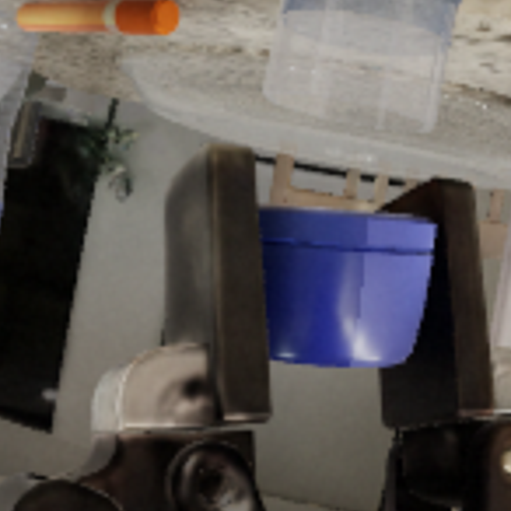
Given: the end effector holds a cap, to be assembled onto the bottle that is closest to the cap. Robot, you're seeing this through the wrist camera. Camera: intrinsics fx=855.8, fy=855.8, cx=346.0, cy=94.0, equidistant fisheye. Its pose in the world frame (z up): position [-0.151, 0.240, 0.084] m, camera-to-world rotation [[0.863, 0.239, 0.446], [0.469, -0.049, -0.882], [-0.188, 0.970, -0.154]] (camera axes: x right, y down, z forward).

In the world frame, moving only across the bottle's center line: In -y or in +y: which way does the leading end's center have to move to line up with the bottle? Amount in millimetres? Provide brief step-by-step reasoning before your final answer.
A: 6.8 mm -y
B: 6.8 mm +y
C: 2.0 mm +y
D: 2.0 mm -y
Move right ≈ -0.1 mm, along [0.89, 0.46, 0.00]
Move away from the camera ≈ -7.7 mm, along [0.46, -0.89, 0.00]
y: -0.1 × 0.46 + -7.7 × -0.89 = 6.8 mm
Answer: B
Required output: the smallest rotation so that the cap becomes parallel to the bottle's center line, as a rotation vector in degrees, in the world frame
[4, -6, 0]
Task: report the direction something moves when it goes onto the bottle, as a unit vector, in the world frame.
[0.00, 0.00, -1.00]
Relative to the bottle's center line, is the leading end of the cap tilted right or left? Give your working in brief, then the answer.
Leading end at (330, 211)
20 mm back along its center line: (321, 343)
If it were straight, that would be at (305, 341)
The difference has a component of 15.7 px right
At about 6.68 px/mm, that's 15.7 / 6.68 = 2.4 mm
Its back end leans asin(2.4 / 20) = 7° that way, so its leading end points left
Answer: left
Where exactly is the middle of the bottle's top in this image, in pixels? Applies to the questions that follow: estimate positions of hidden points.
(349, 112)
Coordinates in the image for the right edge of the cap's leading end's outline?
(435, 218)
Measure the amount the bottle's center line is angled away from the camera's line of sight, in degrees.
82
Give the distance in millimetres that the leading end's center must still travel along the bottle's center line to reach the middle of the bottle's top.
14.2 mm
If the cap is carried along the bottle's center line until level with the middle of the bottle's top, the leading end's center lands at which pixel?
(348, 119)
